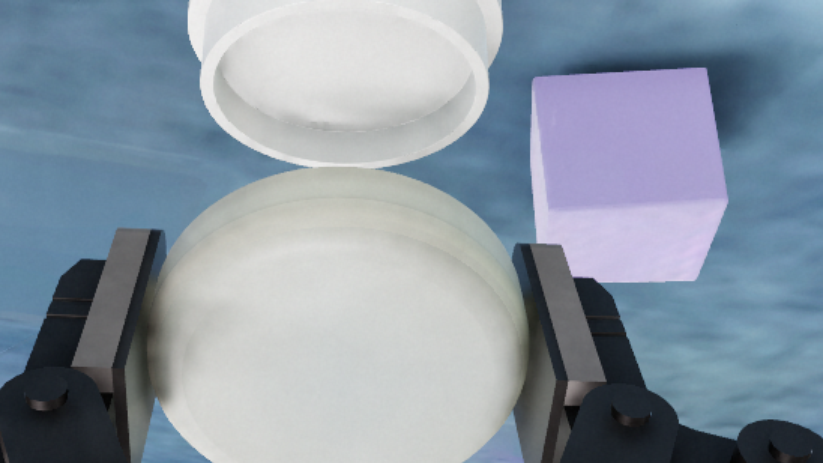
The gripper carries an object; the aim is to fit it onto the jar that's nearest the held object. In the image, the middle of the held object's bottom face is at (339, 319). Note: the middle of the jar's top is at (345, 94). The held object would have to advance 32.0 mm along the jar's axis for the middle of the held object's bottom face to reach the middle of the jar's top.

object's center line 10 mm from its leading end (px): (339, 363)
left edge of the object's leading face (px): (155, 317)
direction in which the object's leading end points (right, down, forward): [-0.03, -0.61, 0.79]
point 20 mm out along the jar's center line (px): (343, 207)
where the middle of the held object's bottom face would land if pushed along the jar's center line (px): (341, 140)
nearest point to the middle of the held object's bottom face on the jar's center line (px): (342, 281)

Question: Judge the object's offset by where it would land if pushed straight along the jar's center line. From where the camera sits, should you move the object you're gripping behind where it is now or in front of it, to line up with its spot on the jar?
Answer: In front

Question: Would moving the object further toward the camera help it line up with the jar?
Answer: Yes

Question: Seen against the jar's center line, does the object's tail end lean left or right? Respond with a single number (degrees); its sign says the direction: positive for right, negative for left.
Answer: 0.3

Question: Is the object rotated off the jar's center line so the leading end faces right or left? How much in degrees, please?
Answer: 0.3° left

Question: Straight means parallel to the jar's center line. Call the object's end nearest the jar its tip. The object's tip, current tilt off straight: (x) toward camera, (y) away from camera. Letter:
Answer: y

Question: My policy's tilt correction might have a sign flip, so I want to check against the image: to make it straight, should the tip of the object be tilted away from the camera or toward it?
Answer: The tip should be tilted toward the camera.
